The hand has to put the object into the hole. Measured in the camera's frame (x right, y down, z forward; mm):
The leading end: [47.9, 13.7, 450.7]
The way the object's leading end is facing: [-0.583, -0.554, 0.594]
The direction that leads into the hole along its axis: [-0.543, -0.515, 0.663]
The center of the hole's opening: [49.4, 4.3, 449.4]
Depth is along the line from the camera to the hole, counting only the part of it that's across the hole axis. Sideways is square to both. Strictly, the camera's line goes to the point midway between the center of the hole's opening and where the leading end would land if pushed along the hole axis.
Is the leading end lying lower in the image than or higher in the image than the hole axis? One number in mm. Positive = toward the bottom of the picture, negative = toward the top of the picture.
8.2
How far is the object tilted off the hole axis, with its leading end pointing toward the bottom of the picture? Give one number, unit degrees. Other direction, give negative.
-0.4
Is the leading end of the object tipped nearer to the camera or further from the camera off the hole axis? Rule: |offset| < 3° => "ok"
Nearer
